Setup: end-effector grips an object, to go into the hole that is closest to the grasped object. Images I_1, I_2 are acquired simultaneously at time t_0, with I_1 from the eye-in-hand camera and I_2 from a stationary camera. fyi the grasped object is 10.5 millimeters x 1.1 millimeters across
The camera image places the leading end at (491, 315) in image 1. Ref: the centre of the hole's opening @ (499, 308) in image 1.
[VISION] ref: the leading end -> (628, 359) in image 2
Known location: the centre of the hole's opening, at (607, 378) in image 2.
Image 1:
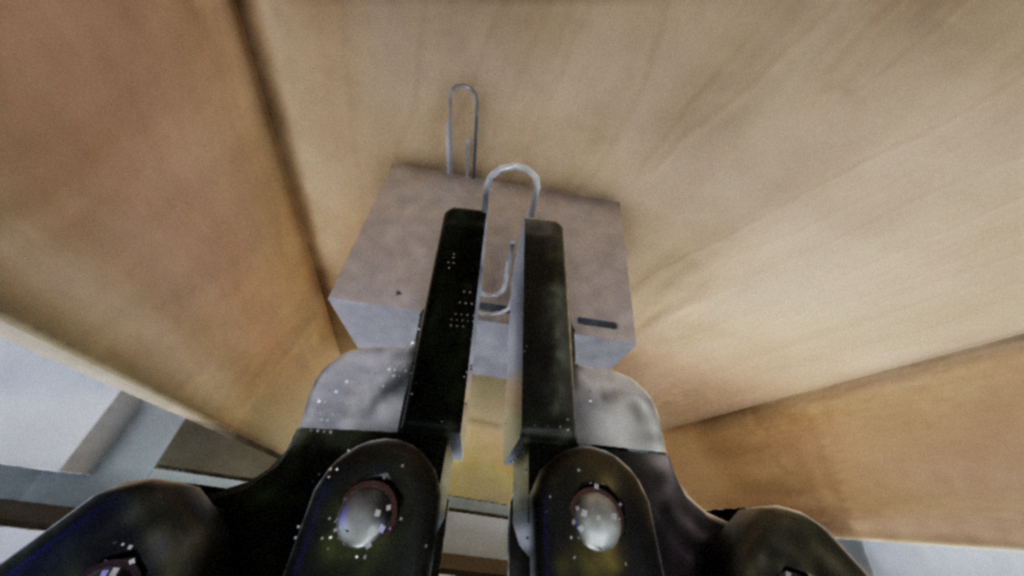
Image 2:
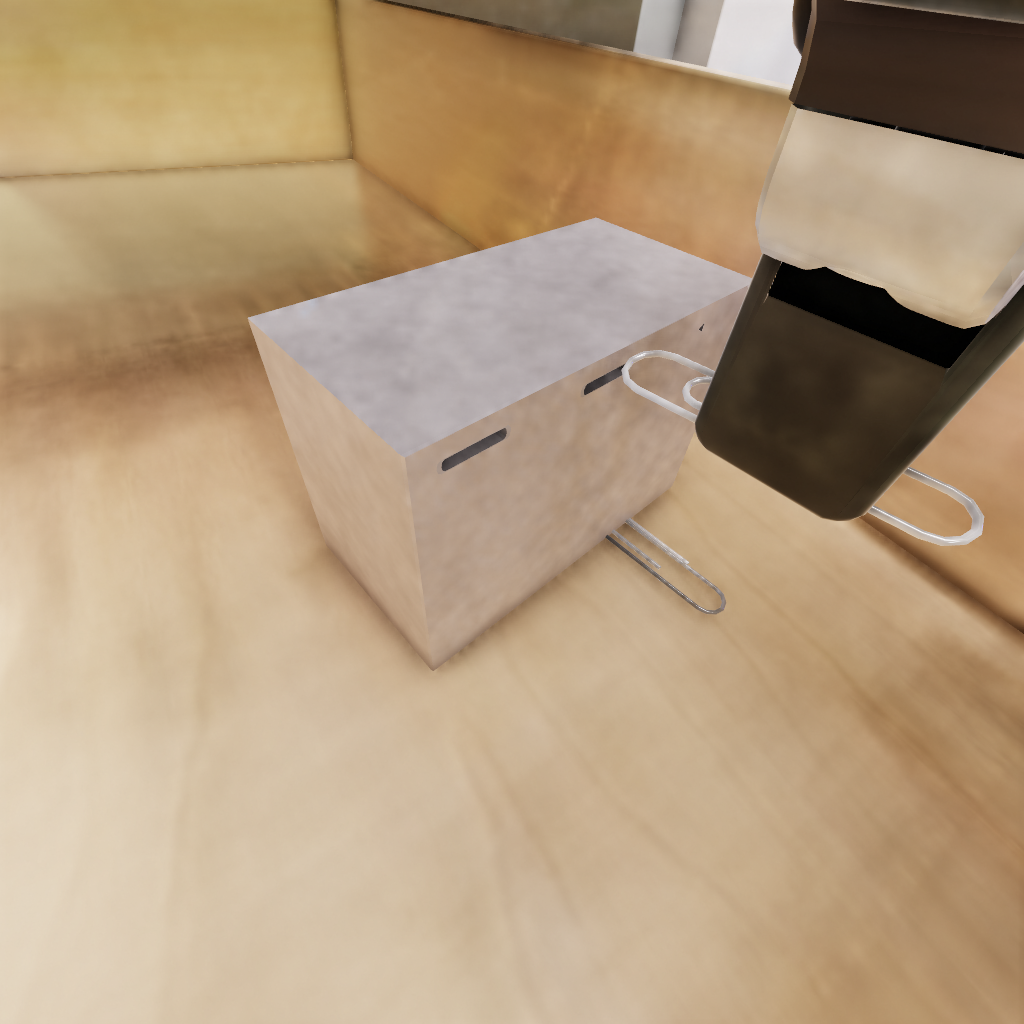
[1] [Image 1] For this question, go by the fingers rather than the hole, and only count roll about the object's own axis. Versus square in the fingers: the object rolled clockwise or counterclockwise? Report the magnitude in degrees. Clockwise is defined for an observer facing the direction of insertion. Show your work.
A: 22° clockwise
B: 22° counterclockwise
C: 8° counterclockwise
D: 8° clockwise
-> Across its leading end, its midline runs from (478, 315) to (503, 314)
Square in the fingers, that would run from (478, 314) to (503, 316)
So it's rolled about 8° counterclockwise
Answer: C
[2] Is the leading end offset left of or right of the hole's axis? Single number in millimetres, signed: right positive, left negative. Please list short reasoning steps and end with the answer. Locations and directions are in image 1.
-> Leading end at (491, 315), hole at (499, 308)
Gap along the axis ≈ 1.8 mm
Pushed straight in, it lands at (490, 318)
Its miss has a component of 7.0 px left
Scale that way ≈ 3.62 px/mm
Offset = 7.0 / 3.62 = 1.9 mm
Answer: -1.9
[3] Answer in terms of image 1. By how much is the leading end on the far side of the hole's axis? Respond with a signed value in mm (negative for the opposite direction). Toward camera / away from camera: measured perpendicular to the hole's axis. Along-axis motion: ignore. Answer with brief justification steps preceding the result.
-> Image 1: leading end at (491, 315), hole at (499, 308)
Image 2: leading end at (628, 359), hole at (607, 378)
Let g be the gap along the axis, d the offset away from image 1's camera, and s the offset to the right in image 1
s ≈ -1.9 mm
In image 1 it looks -2.2 mm out along the axis: 0.51 g + 0.86 d + 0.02 s = -2.2
In image 2 it looks 1.4 mm out along the axis: 0.89 g + 0.26 d - 0.38 s = 1.4
Solving: g = 1.8 mm, d = -3.6 mm
Answer: -3.6
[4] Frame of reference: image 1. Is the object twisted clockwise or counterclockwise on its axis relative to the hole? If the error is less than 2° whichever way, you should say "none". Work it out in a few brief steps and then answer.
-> Across its leading end, its midline runs from (478, 315) to (503, 314)
Matched to the hole, that would run from (478, 313) to (503, 316)
So it's rolled about 12° counterclockwise
Answer: counterclockwise
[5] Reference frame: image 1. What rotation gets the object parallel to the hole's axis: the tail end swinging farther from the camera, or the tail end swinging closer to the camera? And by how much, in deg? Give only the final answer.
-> 2° farther
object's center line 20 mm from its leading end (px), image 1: (496, 273)
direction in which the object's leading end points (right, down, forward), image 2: [-0.69, -0.54, 0.49]
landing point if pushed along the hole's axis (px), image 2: (619, 354)
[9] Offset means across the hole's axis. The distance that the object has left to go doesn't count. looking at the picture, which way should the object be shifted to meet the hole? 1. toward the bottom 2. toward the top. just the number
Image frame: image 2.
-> 1
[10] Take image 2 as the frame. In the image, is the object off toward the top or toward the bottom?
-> Top
